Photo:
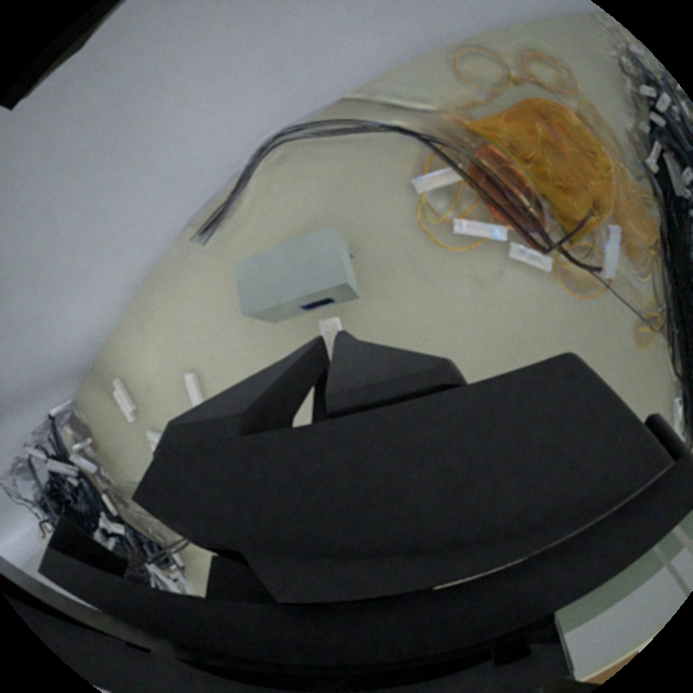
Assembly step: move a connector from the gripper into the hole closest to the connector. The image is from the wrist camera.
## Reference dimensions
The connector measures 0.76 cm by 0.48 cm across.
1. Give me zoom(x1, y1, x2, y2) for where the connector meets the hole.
zoom(260, 270, 370, 380)
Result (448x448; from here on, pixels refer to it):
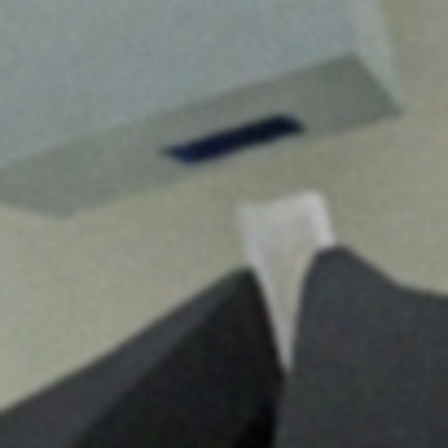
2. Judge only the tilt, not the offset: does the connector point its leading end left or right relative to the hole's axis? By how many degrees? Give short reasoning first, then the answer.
Leading end at [277, 197]
10 mm back along its center line: [301, 294]
If it were straight, that would be at [301, 294]
The difference has a component of 0.2 px right
At about 10.08 px/mm, that's 0.2 / 10.08 = 0.0 mm
Its back end leans asin(0.0 / 10) = 0° that way
So: 0°
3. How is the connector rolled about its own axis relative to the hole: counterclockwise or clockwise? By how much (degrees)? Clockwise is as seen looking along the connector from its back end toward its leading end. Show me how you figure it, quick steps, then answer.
Across its leading end, its midline runs from [244, 208] to [311, 186]
Matched to the hole, that would run from [242, 207] to [313, 187]
So it's rolled about 10° counterclockwise
So: counterclockwise, 10°
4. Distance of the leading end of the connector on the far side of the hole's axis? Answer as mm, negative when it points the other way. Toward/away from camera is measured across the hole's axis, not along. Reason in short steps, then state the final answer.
Leading end at [277, 197], hole at [235, 140]
Gap along the axis ≈ 7.1 mm
Pushed straight in, it lands at [261, 130]
Its miss has a component of 3.6 px towards the camera
Scale that way ≈ 2.35 px/mm
Offset = 3.6 / 2.35 = 1.5 mm
So: -1.5
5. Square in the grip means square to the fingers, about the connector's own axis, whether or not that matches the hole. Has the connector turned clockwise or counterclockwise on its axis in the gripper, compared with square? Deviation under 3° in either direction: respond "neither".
counterclockwise
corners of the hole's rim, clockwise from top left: [162, 150], [281, 114], [304, 131], [194, 164]
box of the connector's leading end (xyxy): [236, 185, 318, 209]
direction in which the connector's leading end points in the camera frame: [-0.24, -0.97, 0.07]
